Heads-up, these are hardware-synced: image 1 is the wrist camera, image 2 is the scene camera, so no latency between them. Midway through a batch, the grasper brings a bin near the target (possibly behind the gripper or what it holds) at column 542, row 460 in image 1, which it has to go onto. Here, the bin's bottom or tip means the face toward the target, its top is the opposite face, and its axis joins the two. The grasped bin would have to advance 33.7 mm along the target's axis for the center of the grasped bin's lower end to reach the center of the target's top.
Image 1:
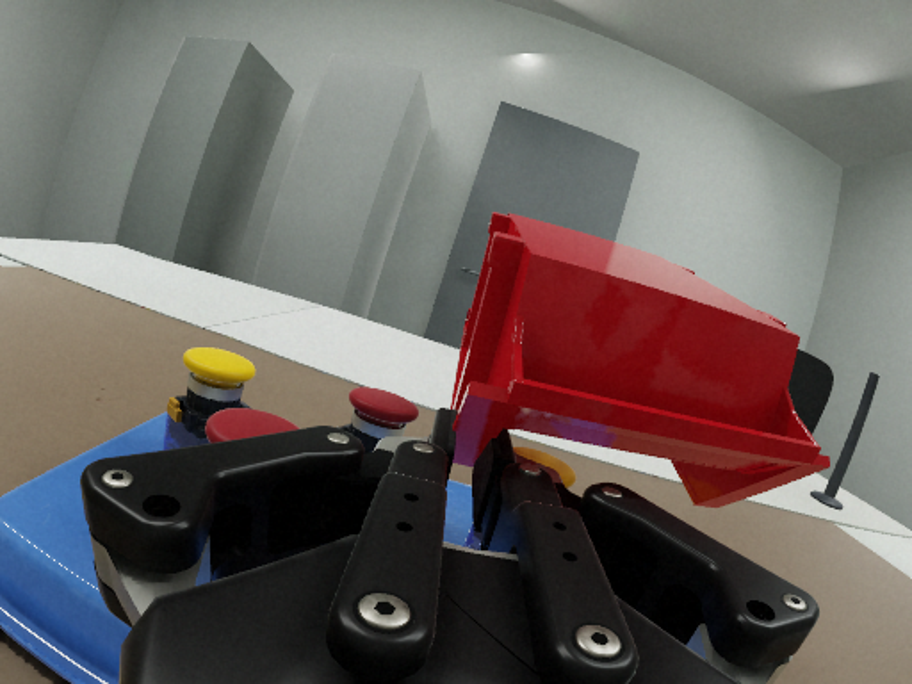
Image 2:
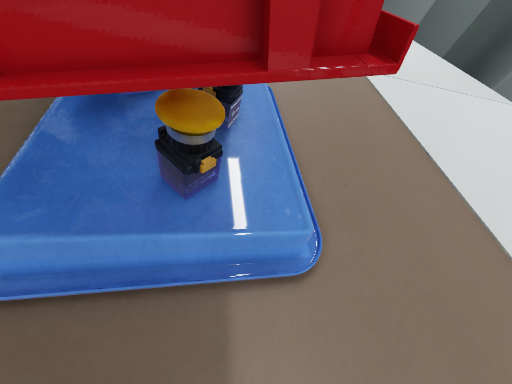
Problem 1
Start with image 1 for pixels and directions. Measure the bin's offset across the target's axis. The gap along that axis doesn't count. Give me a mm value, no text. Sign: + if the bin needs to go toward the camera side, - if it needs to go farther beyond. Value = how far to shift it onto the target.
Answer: -3
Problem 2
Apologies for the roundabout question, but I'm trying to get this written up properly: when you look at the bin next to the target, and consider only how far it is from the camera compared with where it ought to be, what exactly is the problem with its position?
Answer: It's too close to the camera
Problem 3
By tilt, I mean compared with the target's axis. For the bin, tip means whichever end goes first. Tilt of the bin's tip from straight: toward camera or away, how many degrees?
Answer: Away, 14.2°
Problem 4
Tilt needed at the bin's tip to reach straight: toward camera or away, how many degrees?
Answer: Toward, 14.2°
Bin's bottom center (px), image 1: [566, 400]
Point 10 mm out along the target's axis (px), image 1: [549, 442]
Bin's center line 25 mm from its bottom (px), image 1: [583, 354]
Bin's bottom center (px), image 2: [184, 35]
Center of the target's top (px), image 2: [191, 103]
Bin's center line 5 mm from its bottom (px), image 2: [181, 21]
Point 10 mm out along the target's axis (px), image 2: [191, 86]
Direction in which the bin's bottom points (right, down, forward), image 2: [0.00, 0.64, 0.77]
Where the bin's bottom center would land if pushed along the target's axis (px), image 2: [185, 102]
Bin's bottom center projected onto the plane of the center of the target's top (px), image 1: [542, 462]
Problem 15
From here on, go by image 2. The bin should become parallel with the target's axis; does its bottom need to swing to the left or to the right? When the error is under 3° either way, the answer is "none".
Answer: Left
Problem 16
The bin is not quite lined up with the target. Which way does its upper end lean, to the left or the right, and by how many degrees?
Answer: To the left, 13.2°
